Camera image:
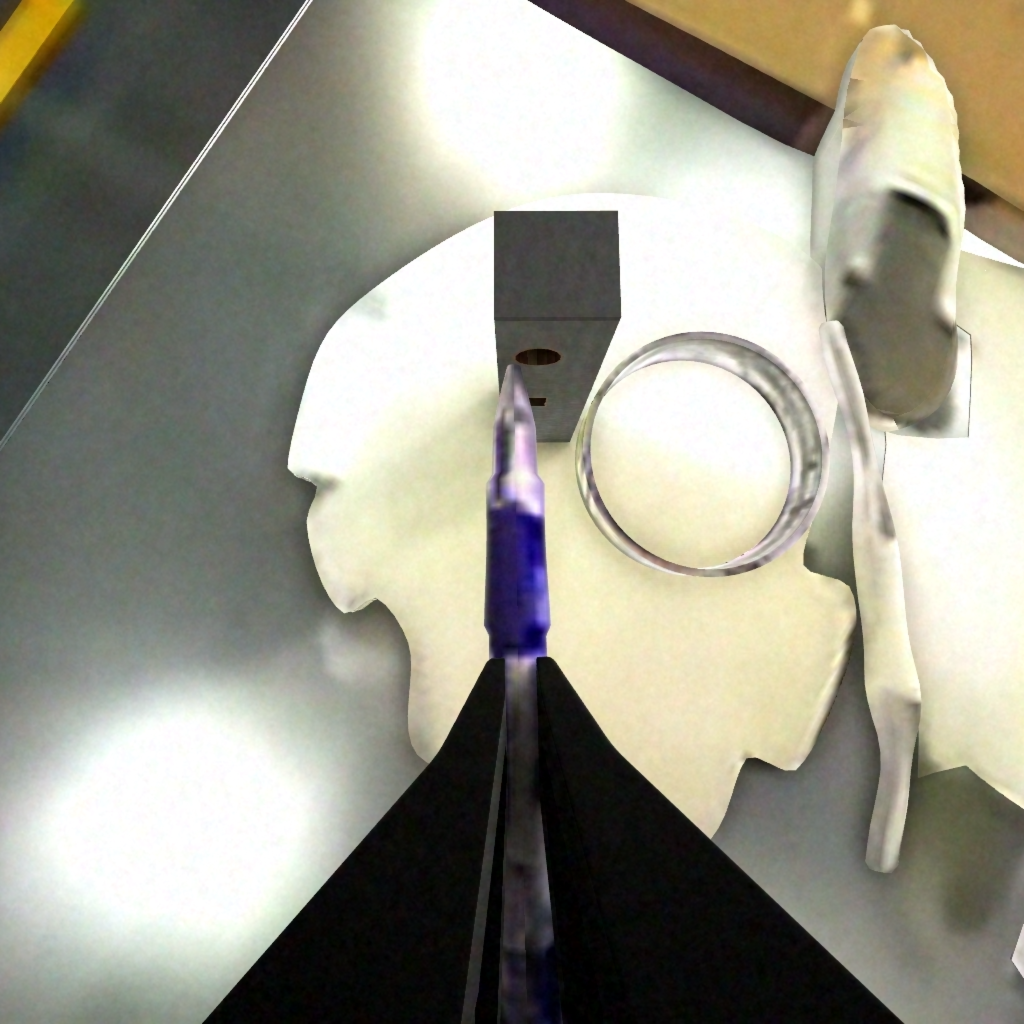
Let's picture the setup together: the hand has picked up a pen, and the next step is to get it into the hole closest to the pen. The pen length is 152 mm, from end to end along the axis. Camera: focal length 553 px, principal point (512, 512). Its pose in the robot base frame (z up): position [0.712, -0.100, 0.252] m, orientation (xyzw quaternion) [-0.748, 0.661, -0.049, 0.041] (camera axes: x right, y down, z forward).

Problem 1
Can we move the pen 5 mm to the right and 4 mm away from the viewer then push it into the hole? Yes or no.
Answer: No. Swing the pen's rear end 3° away from the viewer, pivoting on its leading end. Then make that move, and slide it straight in.
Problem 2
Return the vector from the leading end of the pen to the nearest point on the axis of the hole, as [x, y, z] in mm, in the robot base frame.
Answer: [0.7, -5.5, -3.7]
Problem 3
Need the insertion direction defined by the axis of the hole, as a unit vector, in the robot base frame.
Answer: [0.99, 0.13, 0.00]
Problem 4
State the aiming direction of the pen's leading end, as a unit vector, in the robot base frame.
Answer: [0.99, 0.14, -0.05]
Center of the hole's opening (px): (538, 357)
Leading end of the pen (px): (513, 366)
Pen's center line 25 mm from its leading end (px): (515, 479)
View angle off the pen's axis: 65°
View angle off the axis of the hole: 67°
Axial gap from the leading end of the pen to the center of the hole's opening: 4 mm
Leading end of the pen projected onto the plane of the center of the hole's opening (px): (513, 351)
